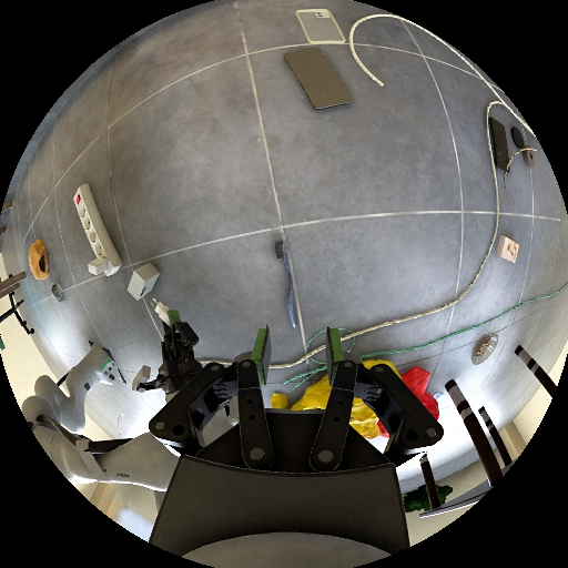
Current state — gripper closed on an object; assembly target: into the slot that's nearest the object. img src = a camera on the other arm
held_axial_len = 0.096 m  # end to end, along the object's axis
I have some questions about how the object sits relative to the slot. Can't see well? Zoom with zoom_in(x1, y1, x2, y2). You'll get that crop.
zoom_in(90, 230, 210, 350)
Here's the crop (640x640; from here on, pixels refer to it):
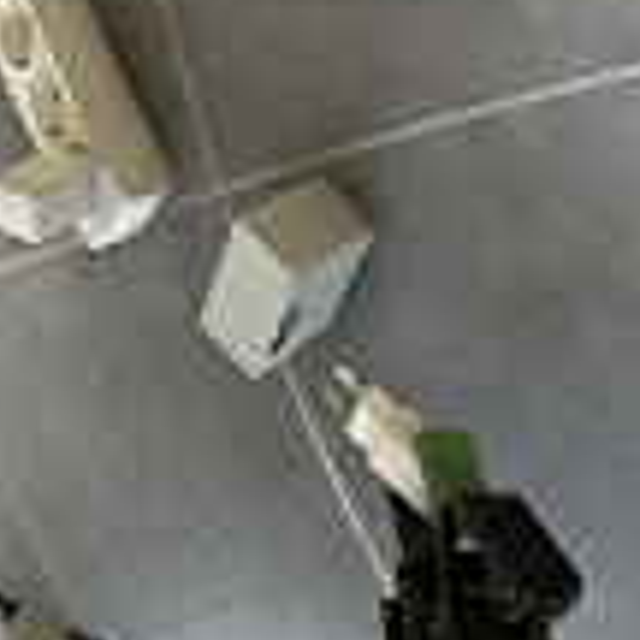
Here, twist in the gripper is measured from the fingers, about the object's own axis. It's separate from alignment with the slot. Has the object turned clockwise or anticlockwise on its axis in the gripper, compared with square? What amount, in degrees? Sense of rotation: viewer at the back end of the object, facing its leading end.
Can't tell exactly from this view: somewhere between 28° clockwise and 11° anticlockwise. A closer look or another angle would help.
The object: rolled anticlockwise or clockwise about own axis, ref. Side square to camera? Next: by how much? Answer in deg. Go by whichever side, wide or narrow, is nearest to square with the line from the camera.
Hard to tell from this view: somewhere between 42° clockwise and 2° clockwise. I'd look again from closer, or from another side.
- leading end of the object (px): (332,380)
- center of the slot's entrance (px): (284,331)
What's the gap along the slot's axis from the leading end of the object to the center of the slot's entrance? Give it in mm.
Unclear from this far: probably 12 to 64 mm. A closer look would help.
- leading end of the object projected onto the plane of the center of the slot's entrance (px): (281,329)
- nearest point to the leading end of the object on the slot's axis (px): (335,382)
